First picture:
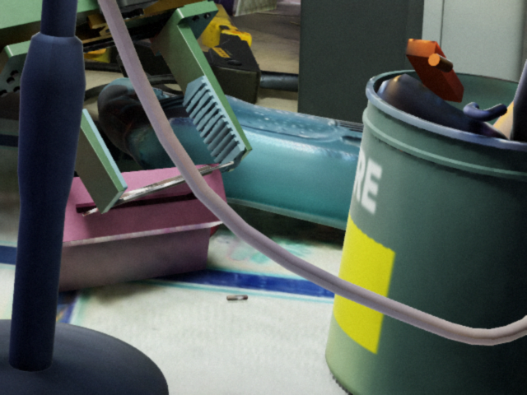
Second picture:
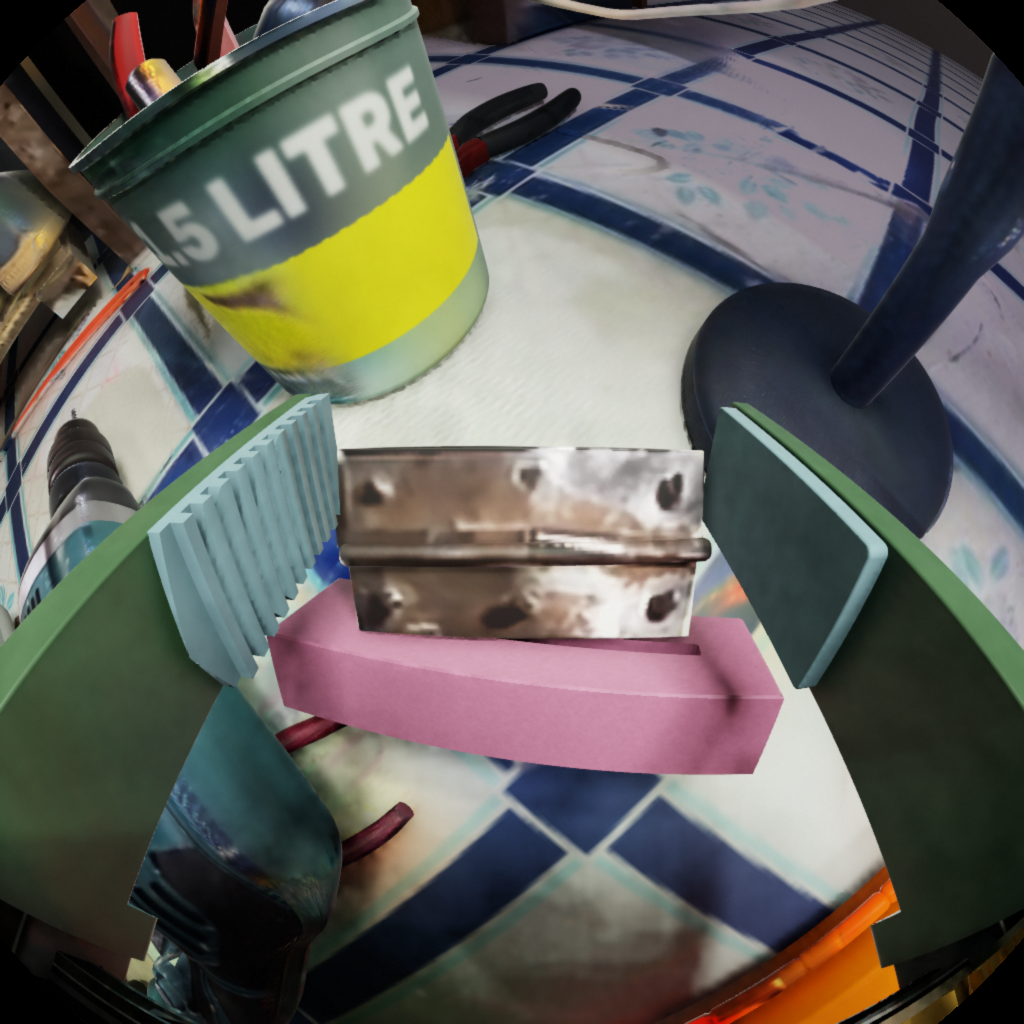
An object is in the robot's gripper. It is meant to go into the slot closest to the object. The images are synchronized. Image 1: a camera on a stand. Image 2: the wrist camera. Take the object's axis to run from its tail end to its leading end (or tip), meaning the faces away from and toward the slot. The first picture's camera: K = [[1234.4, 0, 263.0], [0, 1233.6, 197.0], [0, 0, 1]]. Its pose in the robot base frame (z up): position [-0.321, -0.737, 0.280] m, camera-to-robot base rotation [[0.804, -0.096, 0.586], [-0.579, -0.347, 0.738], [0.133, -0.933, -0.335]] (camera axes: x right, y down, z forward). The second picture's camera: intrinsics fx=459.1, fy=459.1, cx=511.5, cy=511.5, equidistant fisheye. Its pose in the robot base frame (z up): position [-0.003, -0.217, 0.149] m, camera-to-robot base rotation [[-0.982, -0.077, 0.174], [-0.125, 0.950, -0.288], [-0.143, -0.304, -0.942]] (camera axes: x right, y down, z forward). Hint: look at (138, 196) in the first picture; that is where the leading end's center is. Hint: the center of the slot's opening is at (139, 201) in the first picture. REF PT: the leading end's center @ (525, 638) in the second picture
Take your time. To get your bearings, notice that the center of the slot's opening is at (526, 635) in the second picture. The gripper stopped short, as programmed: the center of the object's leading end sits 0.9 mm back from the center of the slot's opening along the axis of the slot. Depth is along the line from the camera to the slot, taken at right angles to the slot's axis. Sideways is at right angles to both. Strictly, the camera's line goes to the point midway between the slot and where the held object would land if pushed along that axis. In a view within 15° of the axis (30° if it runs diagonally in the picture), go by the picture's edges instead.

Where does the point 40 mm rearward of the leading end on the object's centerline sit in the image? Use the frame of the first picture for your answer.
(177, 180)

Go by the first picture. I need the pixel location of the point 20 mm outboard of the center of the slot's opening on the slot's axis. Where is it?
(157, 193)

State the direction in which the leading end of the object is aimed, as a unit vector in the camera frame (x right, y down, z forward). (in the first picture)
[-0.56, 0.20, 0.80]

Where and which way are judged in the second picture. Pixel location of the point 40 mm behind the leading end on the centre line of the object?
(533, 442)

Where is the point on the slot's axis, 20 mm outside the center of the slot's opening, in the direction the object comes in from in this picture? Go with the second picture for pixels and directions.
(530, 547)

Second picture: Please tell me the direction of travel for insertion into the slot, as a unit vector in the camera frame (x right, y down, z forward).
[-0.03, 0.96, 0.26]

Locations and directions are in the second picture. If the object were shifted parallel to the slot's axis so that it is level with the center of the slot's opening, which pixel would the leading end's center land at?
(525, 642)

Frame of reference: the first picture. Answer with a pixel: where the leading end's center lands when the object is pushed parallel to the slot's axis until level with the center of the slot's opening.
(138, 196)

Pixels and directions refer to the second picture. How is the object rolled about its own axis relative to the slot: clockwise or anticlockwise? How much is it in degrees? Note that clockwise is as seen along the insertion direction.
anticlockwise, 10.2°

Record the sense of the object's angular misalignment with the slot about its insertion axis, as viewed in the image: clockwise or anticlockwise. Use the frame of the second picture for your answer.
anticlockwise

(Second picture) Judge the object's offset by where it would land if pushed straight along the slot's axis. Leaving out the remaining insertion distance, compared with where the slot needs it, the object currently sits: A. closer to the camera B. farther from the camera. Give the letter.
A

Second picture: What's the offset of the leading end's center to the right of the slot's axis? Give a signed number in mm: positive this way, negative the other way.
0
